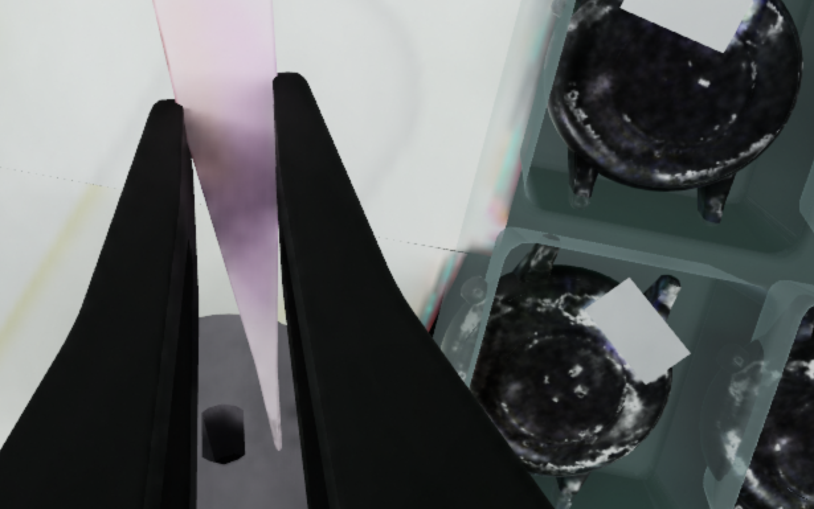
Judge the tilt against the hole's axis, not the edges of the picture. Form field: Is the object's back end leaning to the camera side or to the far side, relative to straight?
The back end leans 3.6° to the far side.

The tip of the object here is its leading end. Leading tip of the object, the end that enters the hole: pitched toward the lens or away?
Toward the lens

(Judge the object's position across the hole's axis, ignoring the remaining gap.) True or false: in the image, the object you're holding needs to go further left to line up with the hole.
True

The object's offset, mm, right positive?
8 mm

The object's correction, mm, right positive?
-8 mm

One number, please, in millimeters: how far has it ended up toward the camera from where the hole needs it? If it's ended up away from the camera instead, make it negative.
+3 mm

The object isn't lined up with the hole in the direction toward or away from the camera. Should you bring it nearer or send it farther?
Farther

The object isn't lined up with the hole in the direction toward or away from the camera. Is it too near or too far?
Too near
